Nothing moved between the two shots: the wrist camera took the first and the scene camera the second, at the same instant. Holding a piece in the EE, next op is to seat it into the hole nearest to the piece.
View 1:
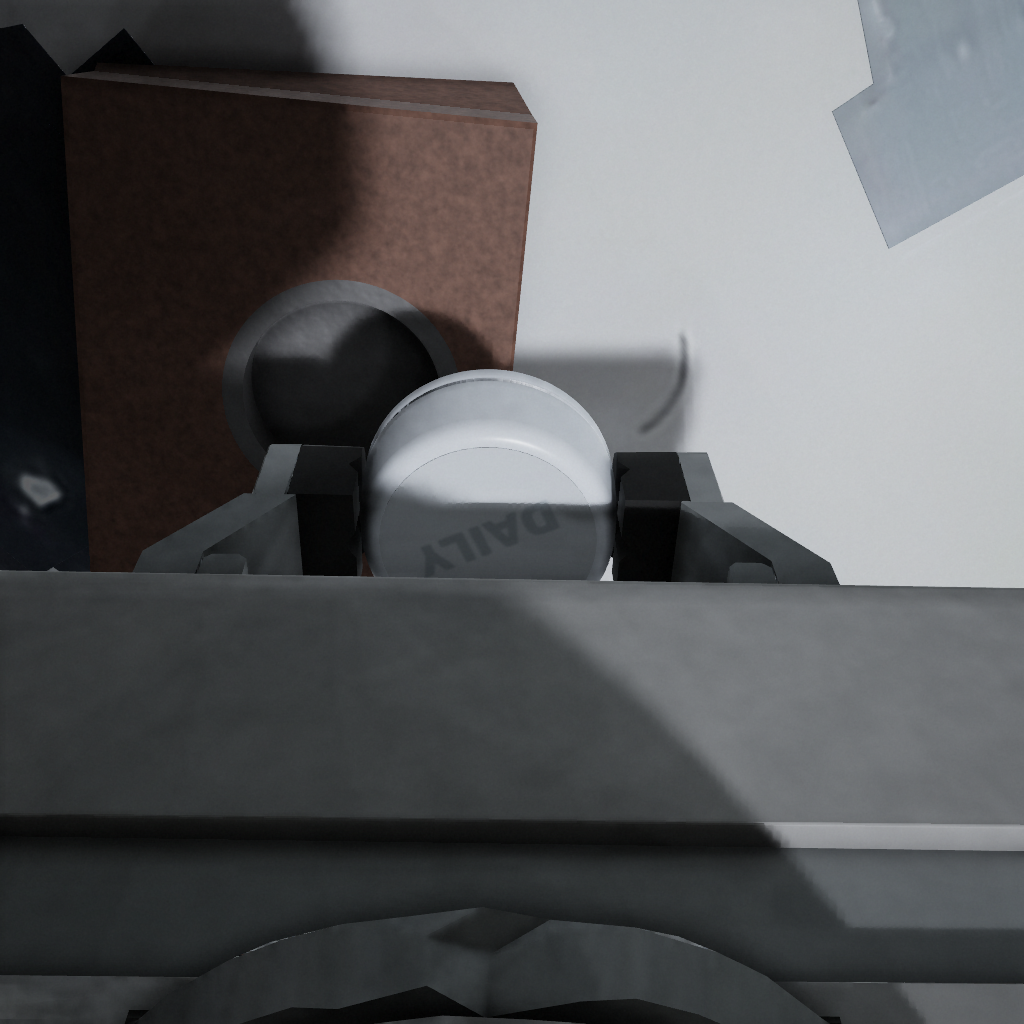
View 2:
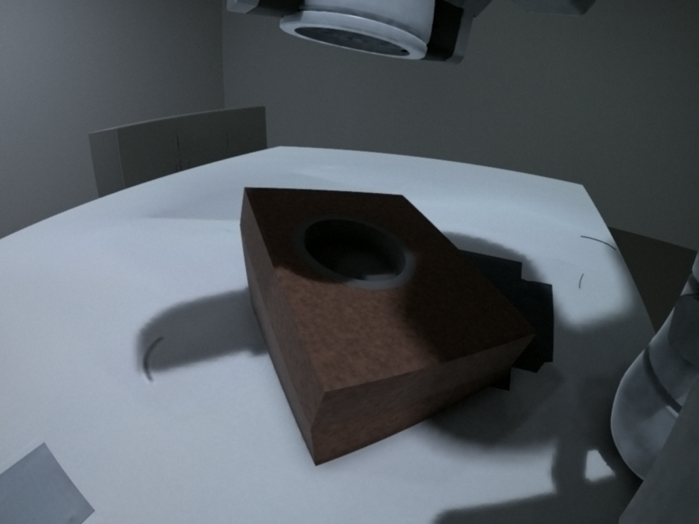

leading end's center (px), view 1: (489, 481)
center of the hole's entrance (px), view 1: (342, 398)
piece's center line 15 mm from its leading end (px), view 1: (488, 529)
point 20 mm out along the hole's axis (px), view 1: (332, 427)
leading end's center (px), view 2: (352, 41)
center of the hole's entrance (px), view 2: (355, 246)
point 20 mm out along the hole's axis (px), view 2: (368, 206)
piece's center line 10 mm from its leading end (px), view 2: (360, 8)
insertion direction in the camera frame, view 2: [-0.25, 0.80, 0.55]
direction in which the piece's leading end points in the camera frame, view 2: [-0.21, 0.87, 0.45]
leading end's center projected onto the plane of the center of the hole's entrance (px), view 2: (295, 271)
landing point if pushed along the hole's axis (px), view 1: (483, 349)
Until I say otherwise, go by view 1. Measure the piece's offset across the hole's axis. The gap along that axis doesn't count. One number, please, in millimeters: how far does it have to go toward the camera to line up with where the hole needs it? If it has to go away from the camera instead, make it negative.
-17.2 mm
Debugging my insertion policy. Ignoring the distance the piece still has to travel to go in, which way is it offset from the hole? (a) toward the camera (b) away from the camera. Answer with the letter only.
a
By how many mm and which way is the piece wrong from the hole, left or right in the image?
30.1 mm right
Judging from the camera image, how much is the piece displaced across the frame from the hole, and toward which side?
30.1 mm toward the right
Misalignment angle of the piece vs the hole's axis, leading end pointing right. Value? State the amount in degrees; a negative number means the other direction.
0
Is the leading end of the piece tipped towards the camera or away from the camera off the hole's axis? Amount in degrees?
towards, 8°
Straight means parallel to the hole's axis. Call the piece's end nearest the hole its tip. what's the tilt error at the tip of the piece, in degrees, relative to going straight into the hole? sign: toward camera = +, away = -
+8°
